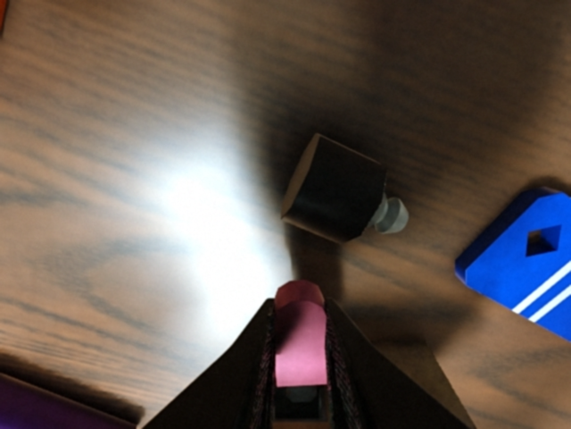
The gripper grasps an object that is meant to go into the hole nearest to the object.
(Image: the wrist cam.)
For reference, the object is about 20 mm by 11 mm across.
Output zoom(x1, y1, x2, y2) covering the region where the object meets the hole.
zoom(180, 199, 410, 429)
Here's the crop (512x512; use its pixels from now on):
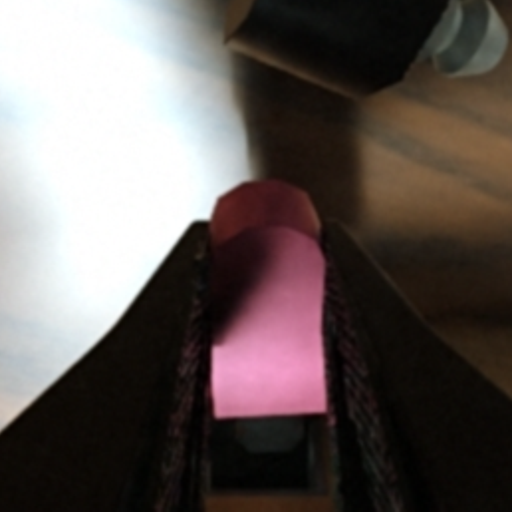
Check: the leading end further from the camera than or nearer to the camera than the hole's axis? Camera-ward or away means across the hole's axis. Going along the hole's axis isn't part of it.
Further
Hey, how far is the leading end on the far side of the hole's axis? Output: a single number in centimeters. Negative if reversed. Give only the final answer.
0.19
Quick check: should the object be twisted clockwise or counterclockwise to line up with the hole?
clockwise
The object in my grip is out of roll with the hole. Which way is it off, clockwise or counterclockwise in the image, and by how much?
Counterclockwise, by 2.1°.
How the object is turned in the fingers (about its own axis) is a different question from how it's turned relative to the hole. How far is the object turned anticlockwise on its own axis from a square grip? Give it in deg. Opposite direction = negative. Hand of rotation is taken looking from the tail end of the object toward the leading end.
3.3
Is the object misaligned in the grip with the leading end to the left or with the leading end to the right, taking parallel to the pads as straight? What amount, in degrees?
1.3° right
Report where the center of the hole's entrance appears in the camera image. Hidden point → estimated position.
(258, 452)
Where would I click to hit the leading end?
(270, 439)
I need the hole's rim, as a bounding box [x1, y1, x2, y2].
[202, 420, 317, 489]
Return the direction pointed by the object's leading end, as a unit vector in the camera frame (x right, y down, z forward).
[0.04, 0.92, 0.40]
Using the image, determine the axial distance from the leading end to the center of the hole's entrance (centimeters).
0.10
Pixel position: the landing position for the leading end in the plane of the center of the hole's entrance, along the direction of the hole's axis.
(270, 442)
